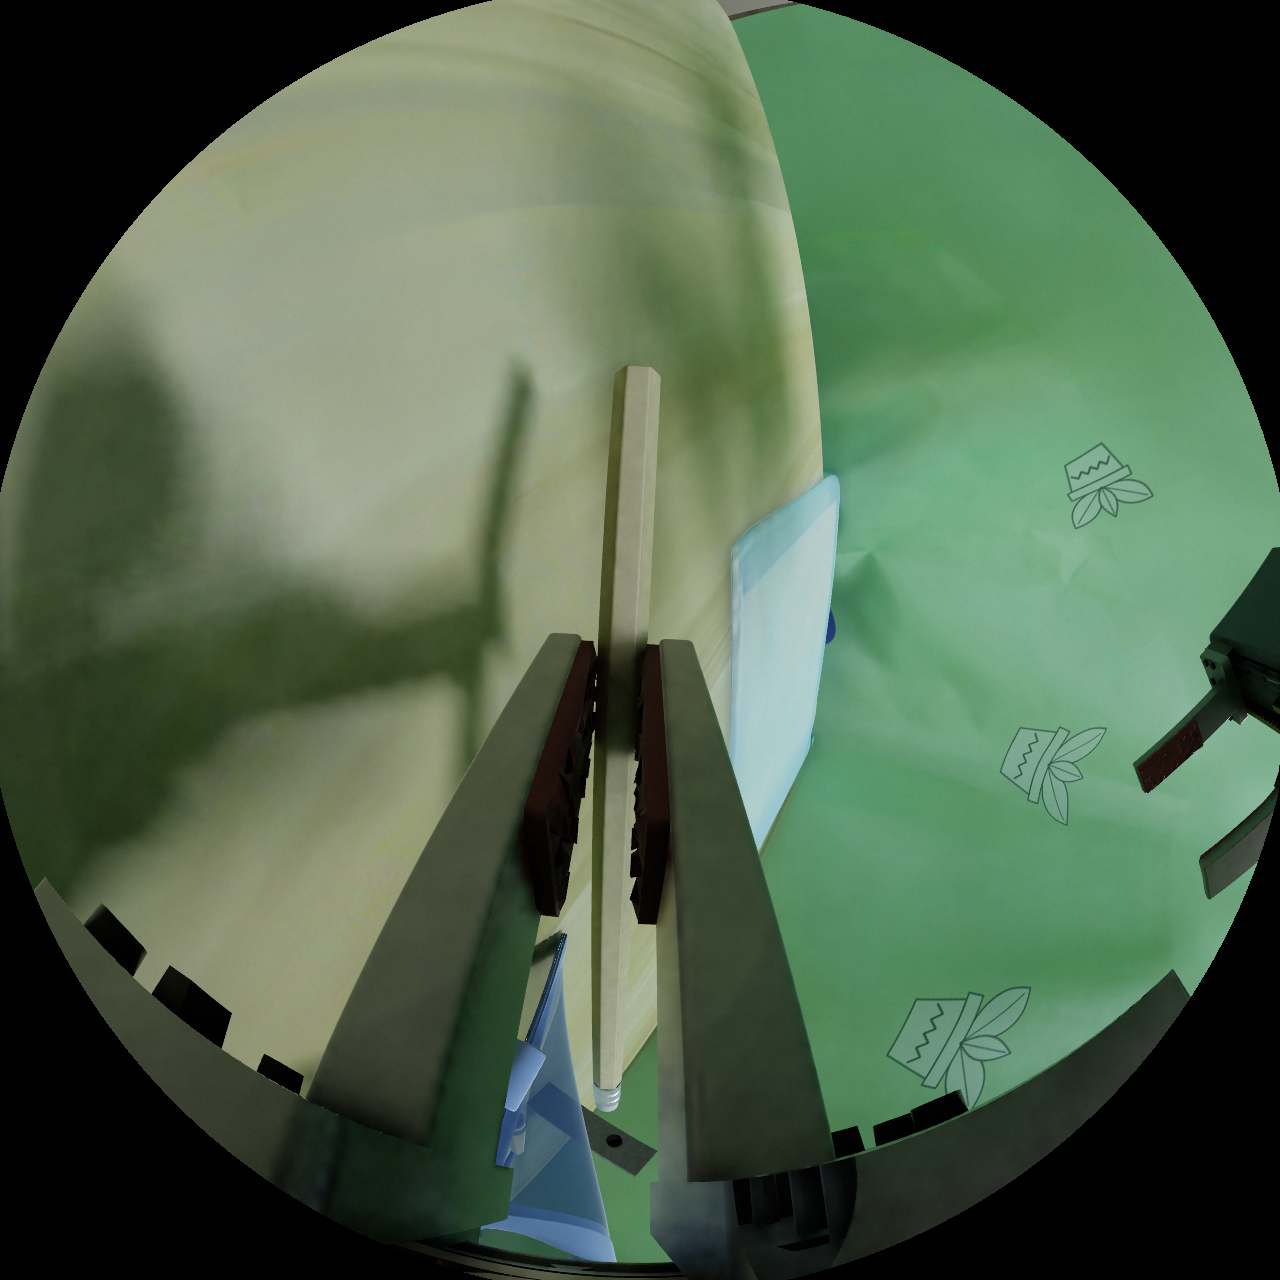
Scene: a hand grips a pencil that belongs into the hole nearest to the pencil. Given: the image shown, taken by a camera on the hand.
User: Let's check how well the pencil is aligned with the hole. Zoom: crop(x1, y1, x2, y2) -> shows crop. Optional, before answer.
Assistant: crop(540, 1060, 660, 1180)
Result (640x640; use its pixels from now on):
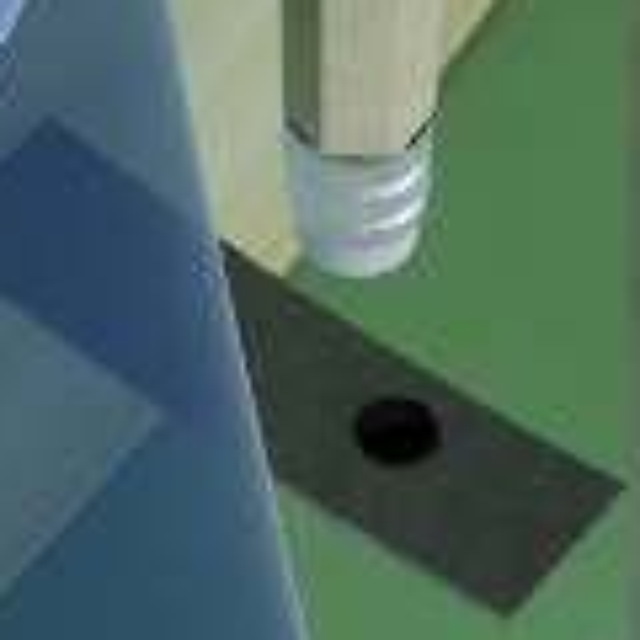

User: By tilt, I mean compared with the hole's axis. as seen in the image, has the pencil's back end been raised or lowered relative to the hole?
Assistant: it's been raised.

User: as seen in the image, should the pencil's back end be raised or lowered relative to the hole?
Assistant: it should be lowered.

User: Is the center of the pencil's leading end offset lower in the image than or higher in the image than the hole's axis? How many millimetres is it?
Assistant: lower, 0.6 mm
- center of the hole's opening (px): (395, 430)
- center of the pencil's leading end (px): (355, 234)
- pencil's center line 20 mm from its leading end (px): (358, 91)
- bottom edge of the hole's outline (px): (394, 465)
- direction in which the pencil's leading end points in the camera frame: [-0.05, 0.99, 0.09]

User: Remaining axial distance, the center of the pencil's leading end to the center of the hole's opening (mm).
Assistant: Can't tell exactly from nearly end-on: roughly 121 to 153 mm. A side view would settle it.
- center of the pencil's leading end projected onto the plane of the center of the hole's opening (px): (392, 435)
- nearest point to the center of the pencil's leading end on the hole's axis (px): (362, 225)
